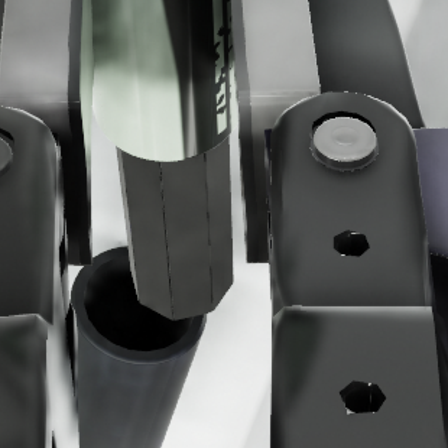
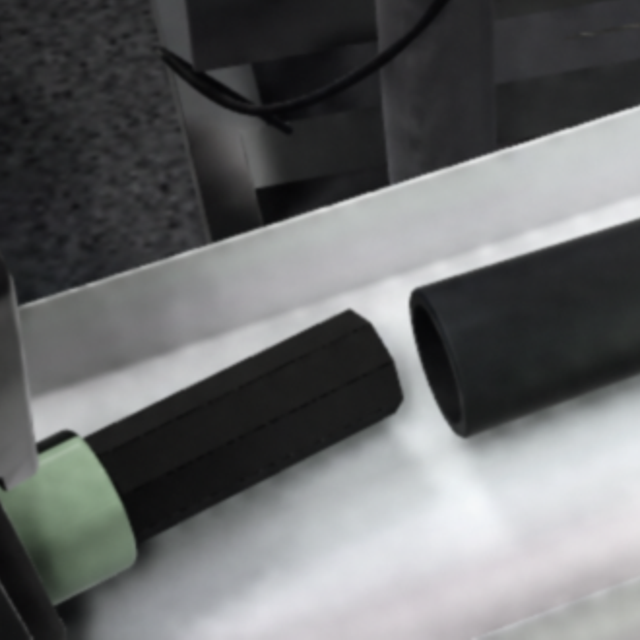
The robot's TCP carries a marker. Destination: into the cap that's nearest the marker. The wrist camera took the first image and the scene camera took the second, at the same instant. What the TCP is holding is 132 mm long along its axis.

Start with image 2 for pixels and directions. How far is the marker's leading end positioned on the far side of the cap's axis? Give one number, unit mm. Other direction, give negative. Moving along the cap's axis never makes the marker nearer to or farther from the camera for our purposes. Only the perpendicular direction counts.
3.8
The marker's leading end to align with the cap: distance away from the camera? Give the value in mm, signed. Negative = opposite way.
-3.8
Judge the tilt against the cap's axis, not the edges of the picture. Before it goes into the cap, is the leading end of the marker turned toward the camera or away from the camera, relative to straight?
away
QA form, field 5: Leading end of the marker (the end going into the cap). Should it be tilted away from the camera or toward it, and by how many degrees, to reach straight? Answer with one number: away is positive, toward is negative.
-9°
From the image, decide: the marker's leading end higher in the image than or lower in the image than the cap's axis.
higher
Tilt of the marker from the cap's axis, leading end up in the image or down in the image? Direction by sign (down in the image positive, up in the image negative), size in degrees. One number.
-7
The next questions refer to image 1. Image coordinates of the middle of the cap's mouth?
[139, 302]
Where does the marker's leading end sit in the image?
[182, 275]
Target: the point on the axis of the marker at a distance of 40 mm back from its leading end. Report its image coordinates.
[167, 84]
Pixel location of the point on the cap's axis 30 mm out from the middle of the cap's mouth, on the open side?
[174, 170]
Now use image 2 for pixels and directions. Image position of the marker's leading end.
[372, 360]
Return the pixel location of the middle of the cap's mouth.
[436, 364]
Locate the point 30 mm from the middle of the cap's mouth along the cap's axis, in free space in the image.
[197, 445]
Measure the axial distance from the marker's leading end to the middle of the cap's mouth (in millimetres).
6.5 mm
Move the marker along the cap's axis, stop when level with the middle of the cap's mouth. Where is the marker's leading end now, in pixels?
[423, 343]
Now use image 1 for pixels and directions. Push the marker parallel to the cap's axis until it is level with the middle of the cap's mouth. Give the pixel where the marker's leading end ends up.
[174, 302]
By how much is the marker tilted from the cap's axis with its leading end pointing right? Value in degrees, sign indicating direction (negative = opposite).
11
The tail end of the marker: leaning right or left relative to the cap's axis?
left
